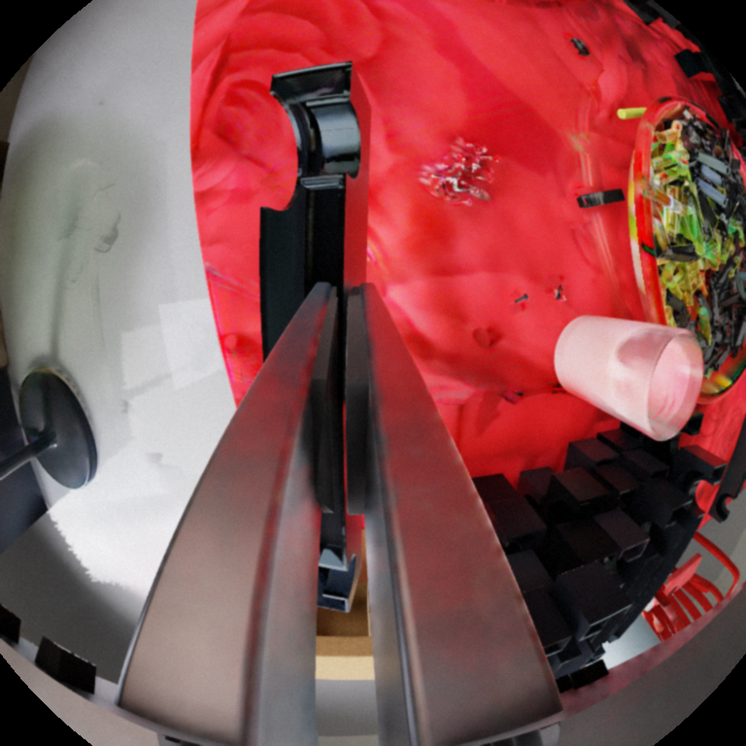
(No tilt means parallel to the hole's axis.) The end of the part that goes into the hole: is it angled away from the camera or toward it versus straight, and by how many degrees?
Away from the camera, 4°

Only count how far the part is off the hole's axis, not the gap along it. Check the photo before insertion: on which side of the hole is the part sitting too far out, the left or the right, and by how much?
The left, 2.4 mm

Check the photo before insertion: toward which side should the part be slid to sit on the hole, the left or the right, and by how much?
The right, 2.4 mm

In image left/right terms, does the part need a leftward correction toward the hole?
No

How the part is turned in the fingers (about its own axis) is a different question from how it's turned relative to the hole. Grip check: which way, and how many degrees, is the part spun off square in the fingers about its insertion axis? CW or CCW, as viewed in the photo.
CW 13°

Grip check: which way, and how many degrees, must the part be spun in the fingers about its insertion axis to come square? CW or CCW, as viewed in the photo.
CCW 13°

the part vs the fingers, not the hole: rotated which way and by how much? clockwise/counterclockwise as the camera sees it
clockwise, 13°

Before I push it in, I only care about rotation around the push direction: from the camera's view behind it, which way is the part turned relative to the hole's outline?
Clockwise

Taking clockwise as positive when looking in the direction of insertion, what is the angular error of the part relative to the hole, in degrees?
12°

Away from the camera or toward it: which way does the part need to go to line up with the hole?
toward
